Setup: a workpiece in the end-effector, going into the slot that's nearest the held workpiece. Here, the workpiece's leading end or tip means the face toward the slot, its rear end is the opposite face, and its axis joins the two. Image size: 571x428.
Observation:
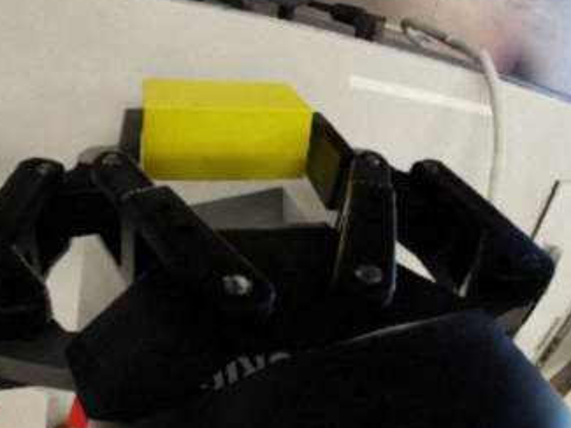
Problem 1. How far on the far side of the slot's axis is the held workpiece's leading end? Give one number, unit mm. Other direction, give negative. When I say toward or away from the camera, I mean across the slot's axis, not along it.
0
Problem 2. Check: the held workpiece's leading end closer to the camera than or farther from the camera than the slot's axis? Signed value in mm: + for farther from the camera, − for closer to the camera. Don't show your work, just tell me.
0
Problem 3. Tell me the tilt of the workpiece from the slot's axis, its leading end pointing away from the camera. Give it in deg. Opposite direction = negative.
2
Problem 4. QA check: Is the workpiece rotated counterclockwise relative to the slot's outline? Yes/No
No
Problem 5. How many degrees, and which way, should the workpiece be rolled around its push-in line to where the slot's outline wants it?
4° counterclockwise.
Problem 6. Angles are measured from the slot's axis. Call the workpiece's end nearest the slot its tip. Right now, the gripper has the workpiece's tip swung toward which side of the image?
Left
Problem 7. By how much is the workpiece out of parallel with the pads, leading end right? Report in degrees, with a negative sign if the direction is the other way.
0
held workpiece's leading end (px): [219, 162]
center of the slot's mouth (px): [225, 217]
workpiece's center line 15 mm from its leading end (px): [223, 128]
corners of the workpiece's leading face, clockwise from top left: [142, 144], [283, 146], [304, 180], [141, 181]
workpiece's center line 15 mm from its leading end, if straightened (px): [216, 127]
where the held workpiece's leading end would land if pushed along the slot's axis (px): [225, 217]
